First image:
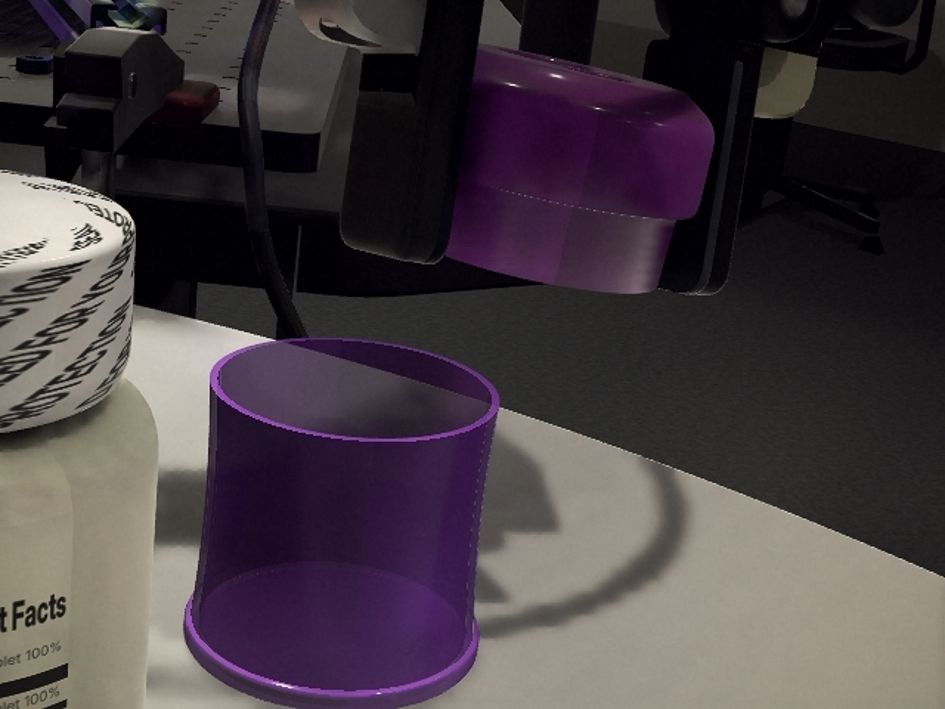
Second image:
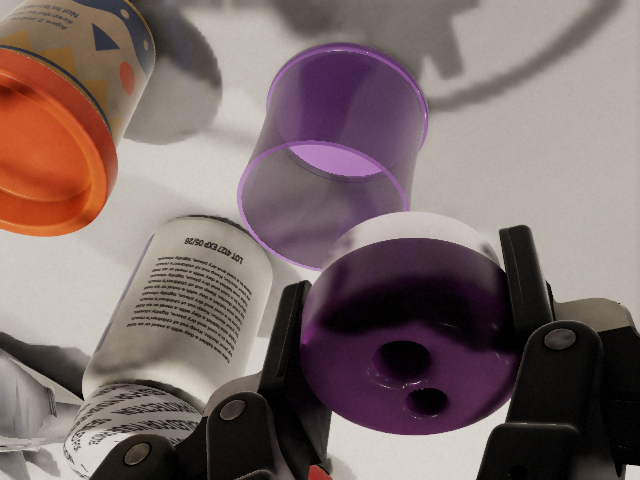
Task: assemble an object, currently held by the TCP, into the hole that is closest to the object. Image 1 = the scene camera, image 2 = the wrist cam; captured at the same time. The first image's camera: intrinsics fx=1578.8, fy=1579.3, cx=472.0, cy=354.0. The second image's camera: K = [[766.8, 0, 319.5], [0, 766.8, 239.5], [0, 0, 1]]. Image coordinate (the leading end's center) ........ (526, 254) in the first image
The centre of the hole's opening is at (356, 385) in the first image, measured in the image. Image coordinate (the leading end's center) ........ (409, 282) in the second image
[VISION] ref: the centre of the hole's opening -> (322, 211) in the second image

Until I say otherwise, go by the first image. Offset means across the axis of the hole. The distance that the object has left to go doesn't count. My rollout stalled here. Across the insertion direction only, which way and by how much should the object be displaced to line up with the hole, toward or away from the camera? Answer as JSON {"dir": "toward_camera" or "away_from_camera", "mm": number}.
{"dir": "toward_camera", "mm": 4.9}
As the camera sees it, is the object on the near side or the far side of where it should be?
the far side
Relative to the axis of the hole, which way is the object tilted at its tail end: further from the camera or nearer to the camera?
further
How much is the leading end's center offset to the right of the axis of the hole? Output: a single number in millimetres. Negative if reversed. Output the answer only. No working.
23.1
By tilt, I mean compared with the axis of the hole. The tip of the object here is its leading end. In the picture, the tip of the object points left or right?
left
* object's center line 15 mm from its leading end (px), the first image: (549, 156)
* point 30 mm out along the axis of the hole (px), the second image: (298, 301)
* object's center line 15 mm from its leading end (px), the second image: (412, 331)
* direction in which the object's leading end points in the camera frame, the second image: [0.06, -0.64, 0.76]
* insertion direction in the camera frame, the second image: [0.17, -0.69, 0.71]
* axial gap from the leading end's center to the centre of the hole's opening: 21.9 mm
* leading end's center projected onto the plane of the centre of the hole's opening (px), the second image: (418, 216)
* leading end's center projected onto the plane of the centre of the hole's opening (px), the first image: (508, 391)
